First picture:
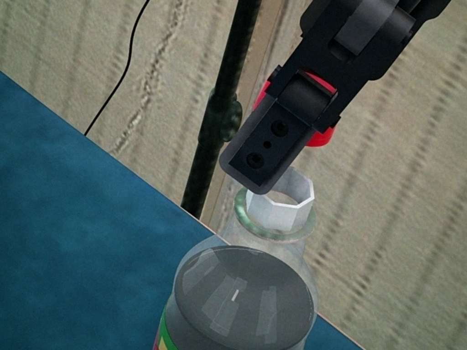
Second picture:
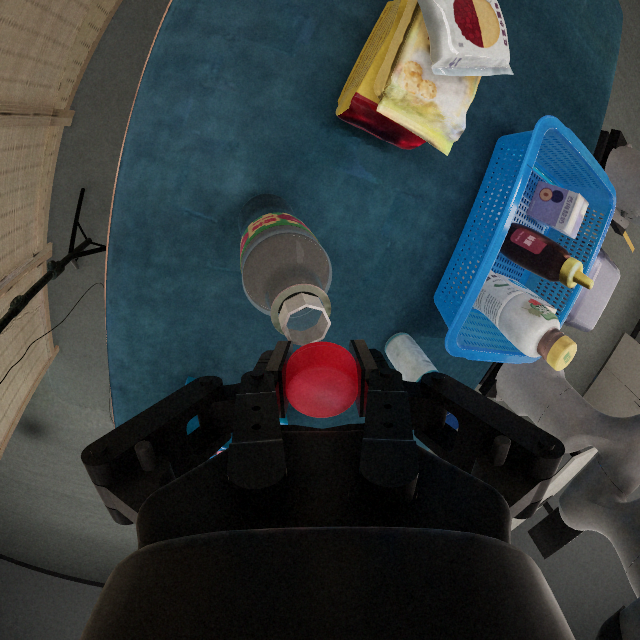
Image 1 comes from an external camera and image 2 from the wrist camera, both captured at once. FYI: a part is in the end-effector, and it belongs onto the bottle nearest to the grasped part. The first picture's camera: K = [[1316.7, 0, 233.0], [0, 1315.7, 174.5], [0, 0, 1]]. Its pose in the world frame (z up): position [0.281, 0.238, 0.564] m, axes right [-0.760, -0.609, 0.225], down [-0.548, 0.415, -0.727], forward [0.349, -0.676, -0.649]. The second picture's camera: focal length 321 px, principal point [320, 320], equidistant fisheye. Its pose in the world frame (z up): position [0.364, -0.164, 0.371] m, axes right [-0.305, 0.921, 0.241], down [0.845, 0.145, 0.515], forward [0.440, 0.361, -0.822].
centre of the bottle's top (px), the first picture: [284, 185]
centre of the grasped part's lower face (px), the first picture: [291, 123]
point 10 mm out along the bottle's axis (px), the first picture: [290, 166]
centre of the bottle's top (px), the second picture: [306, 326]
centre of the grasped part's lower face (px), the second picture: [321, 370]
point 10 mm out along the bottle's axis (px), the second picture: [311, 337]
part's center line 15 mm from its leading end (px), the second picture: [321, 393]
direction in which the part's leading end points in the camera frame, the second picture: [-0.01, -0.48, 0.88]
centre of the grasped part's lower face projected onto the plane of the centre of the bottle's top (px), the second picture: [307, 334]
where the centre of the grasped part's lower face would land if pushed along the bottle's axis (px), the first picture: [272, 181]

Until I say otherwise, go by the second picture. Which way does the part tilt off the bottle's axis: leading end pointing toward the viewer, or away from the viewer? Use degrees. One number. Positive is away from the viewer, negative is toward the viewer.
7.2

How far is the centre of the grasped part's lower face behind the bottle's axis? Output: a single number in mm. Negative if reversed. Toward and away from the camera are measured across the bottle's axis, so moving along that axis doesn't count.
4.7

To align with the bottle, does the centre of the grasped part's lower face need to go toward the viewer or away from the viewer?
toward

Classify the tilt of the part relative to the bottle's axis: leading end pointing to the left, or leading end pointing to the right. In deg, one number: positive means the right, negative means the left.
12.0

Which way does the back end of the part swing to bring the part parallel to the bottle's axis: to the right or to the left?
right

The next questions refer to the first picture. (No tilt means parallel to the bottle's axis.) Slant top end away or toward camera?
toward

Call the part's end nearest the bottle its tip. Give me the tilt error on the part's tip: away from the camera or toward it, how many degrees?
Toward the camera, 13.1°

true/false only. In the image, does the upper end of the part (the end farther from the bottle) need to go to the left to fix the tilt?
true
